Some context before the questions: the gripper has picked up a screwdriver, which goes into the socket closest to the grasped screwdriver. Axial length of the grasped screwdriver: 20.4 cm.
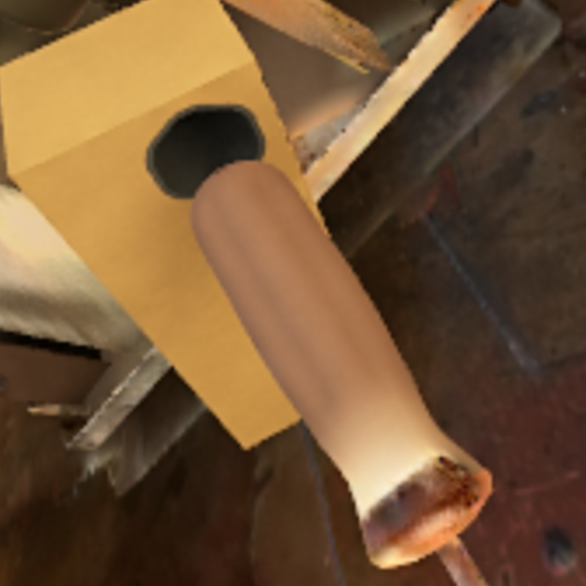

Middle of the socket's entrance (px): x=207, y=153
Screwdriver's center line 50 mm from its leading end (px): x=318, y=330
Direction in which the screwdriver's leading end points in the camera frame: [-0.52, -0.72, 0.47]
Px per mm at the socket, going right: 3.4
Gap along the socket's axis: 16.4 mm
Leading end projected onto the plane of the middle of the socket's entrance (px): x=211, y=149

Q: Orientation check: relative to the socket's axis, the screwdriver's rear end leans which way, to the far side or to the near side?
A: Far side

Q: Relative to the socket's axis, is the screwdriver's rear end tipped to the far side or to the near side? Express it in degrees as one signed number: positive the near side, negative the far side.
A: -16.8

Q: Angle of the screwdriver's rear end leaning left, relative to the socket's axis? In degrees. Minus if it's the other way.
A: -6.2

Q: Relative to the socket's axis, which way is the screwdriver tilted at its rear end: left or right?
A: Right

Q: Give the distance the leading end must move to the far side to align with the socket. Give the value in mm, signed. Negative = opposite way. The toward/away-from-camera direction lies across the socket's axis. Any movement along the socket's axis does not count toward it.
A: +0.7
